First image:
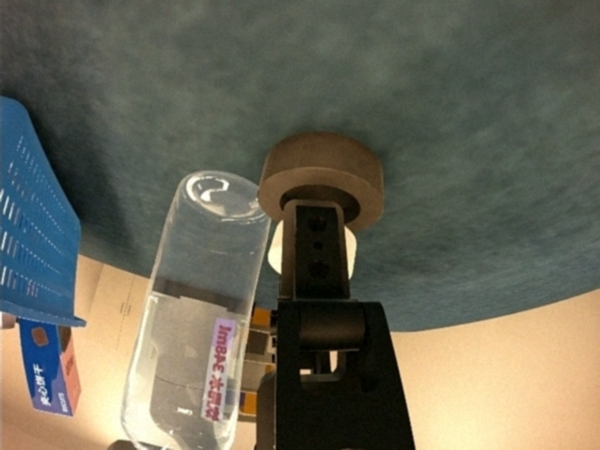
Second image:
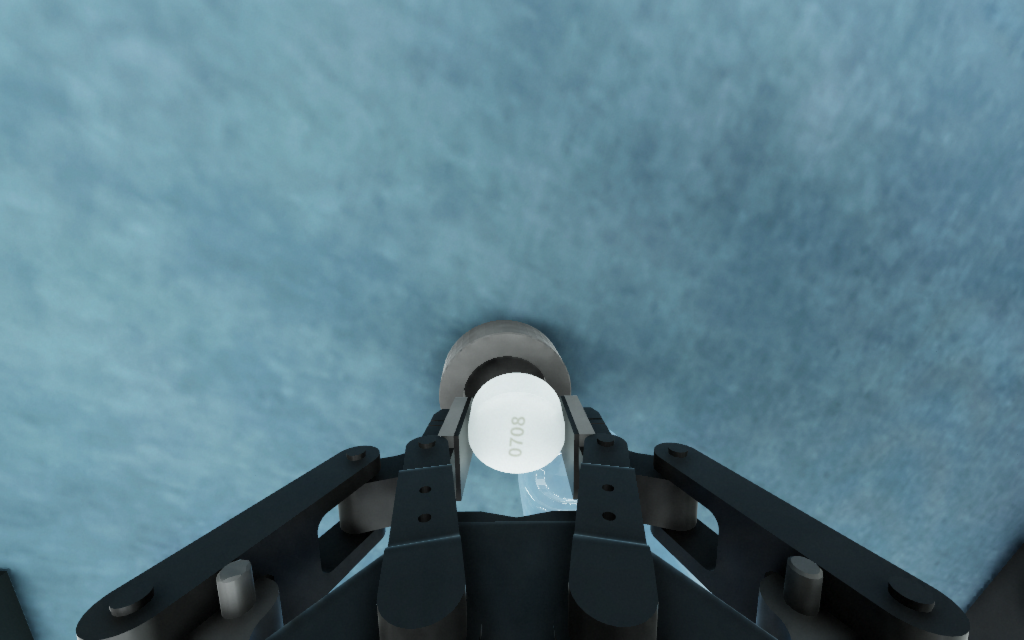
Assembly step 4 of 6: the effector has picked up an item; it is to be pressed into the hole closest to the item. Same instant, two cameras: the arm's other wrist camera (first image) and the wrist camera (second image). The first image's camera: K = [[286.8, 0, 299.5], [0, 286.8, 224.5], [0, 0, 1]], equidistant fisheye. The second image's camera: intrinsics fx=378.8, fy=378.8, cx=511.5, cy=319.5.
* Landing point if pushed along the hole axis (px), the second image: (513, 395)
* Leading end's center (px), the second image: (516, 410)
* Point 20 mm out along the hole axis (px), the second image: (510, 420)
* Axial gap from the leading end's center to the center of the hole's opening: 13.0 mm
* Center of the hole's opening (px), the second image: (506, 396)
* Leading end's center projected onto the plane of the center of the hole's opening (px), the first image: (319, 211)
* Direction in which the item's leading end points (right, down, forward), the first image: [0.22, -0.82, 0.53]
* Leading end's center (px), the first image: (316, 236)
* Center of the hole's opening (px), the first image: (319, 208)
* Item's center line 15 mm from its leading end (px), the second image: (516, 434)
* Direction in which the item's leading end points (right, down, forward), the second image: [0.00, -0.37, 0.93]
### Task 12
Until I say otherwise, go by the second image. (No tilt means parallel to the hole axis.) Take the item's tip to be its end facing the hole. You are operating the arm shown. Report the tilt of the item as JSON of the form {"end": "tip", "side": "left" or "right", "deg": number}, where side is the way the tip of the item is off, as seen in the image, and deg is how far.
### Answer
{"end": "tip", "side": "right", "deg": 6}
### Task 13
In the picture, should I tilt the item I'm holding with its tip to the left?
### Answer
Yes
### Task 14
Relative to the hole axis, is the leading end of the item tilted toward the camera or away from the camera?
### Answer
Toward
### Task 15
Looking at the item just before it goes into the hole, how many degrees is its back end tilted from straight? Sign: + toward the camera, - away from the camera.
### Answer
-5°
